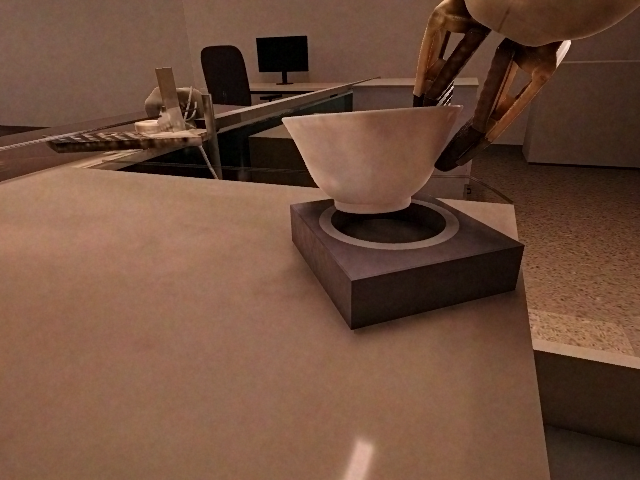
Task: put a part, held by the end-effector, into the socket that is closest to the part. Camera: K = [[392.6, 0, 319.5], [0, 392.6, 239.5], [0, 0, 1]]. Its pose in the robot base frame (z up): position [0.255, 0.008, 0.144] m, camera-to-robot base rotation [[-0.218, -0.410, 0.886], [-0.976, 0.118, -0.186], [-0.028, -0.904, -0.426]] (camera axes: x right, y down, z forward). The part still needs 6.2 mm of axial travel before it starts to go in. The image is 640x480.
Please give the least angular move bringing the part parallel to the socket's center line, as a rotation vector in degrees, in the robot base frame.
[0, -9, 0]
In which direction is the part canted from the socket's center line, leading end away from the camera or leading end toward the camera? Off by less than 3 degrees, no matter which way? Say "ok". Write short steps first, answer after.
If it were straight, the part would be seen about 70° from end-on
It's seen about 78° from end-on
Its top leans 78 - 70 = 8° away from the camera, so its leading end points toward the camera
So: toward
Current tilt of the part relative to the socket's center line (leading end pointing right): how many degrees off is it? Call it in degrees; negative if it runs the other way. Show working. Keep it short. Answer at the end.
Leading end at x=372, y=205
50 mm back along its center line: x=370, y=137
If it were straight, that would be at x=374, y=138
The difference has a component of 4.2 px left
At about 1.41 px/mm, that's 4.2 / 1.41 = 3.0 mm
Its top leans asin(3.0 / 50) = 3° that way, so its leading end points right
So: 3
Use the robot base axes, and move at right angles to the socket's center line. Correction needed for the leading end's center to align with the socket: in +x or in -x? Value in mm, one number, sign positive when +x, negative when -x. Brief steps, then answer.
Move right ≈ 11.5 mm, along [-0.36, -0.93, 0.00]
Move away from the camera ≈ -11.6 mm, along [0.93, -0.36, 0.00]
x: 11.5 × -0.36 + -11.6 × 0.93 = -14.9 mm
So: -14.9
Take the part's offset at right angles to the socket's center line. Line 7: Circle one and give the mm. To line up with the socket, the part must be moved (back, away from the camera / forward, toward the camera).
Forward, toward the camera, 11.6 mm
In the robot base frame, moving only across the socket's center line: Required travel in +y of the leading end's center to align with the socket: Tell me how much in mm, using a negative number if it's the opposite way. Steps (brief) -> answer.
Move right ≈ 11.5 mm, along [-0.36, -0.93, 0.00]
Move away from the camera ≈ -11.6 mm, along [0.93, -0.36, 0.00]
y: 11.5 × -0.93 + -11.6 × -0.36 = -6.5 mm
So: -6.5
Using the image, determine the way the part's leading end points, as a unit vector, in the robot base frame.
[-0.15, -0.01, -0.99]
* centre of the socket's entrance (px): x=387, y=218
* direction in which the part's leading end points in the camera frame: [0.07, 0.95, 0.29]
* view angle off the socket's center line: 68 degrees
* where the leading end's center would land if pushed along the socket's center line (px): x=372, y=212
